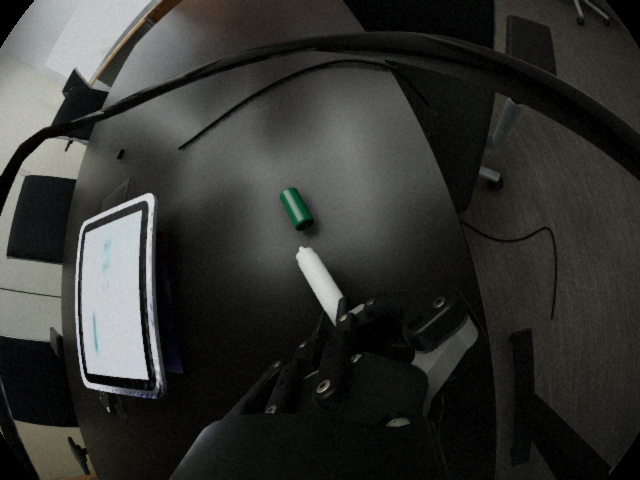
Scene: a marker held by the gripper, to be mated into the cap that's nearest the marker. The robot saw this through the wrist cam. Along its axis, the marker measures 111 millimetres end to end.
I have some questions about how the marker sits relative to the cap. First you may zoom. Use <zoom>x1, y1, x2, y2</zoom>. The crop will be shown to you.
<zoom>230, 190, 350, 310</zoom>
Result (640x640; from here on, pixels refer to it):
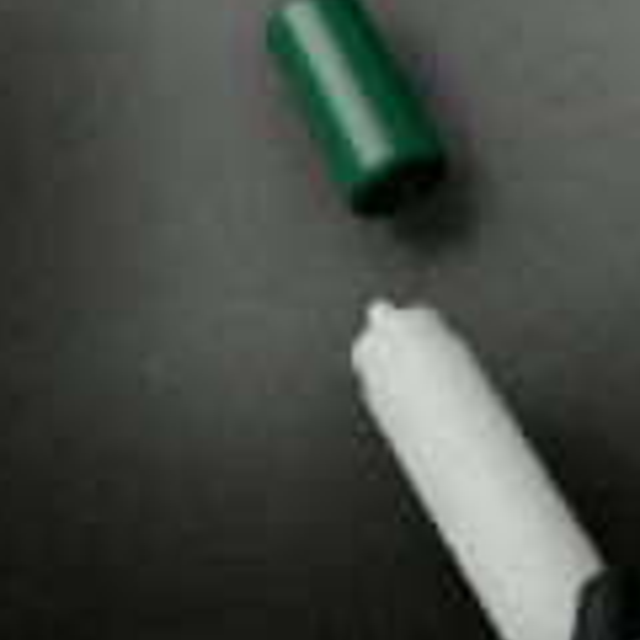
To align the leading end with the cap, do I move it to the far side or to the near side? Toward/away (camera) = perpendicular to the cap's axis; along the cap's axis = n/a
far side
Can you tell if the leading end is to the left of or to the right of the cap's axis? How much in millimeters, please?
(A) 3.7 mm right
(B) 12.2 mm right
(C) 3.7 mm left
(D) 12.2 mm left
D
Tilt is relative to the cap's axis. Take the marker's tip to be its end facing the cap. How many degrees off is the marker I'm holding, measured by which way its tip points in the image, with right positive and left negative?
-3°
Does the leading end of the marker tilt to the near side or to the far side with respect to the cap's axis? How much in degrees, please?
far side, 7°
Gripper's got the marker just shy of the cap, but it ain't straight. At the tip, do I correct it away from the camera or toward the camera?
Toward
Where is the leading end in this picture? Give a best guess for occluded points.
x=376, y=305
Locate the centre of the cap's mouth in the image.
x=401, y=189
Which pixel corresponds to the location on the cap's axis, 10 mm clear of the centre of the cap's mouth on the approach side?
x=427, y=236
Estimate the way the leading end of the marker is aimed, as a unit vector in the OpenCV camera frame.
[-0.48, -0.74, 0.48]
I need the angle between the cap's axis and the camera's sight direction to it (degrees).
64°
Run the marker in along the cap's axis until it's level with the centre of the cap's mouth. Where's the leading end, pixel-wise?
x=316, y=187
